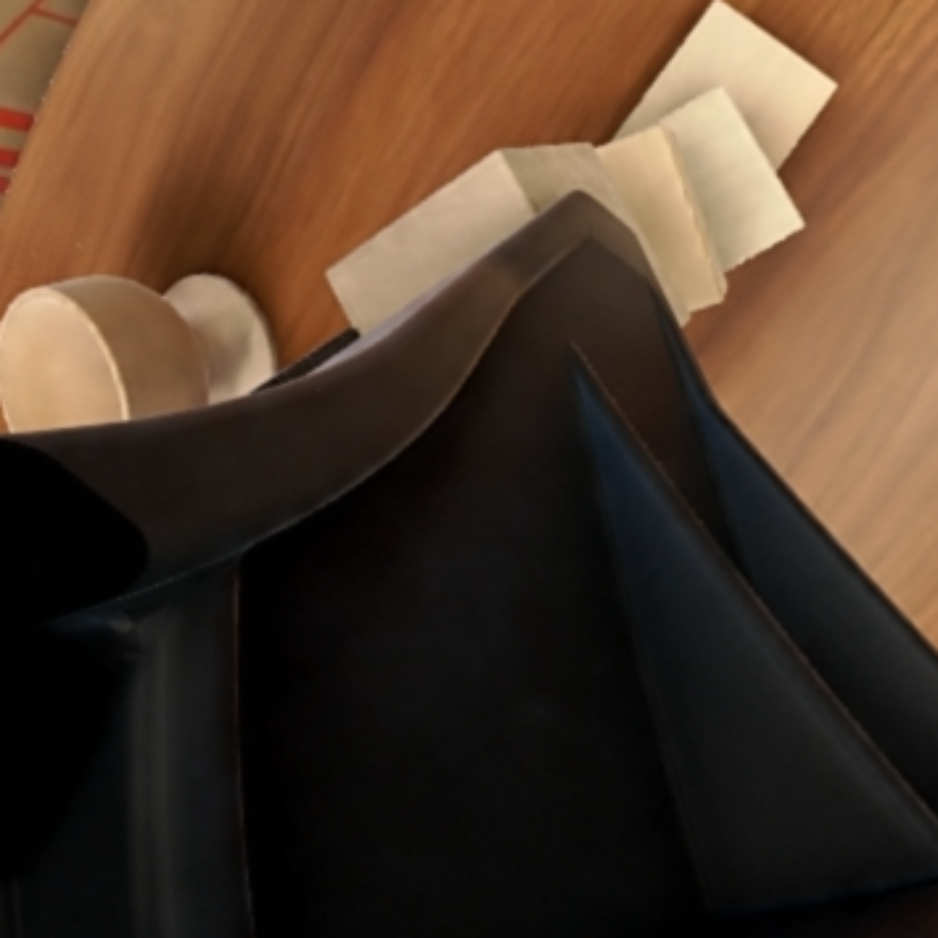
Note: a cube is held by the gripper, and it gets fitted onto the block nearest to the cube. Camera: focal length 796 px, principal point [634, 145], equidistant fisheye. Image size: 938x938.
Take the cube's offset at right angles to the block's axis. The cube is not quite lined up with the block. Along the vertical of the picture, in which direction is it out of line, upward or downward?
Downward
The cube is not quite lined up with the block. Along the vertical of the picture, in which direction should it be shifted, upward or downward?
Upward
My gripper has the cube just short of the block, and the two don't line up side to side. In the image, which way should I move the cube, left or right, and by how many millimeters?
Right, 5.4 mm
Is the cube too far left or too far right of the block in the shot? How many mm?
Left, 5.4 mm
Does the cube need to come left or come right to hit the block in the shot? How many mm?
Right, 5.4 mm
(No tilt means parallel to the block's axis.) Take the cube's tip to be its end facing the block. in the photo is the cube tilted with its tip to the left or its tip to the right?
right
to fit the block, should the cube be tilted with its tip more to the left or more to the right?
left
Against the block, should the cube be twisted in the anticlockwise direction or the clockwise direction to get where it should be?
clockwise
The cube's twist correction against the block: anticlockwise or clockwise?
The twist correction is clockwise.
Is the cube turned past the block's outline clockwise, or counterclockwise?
counterclockwise
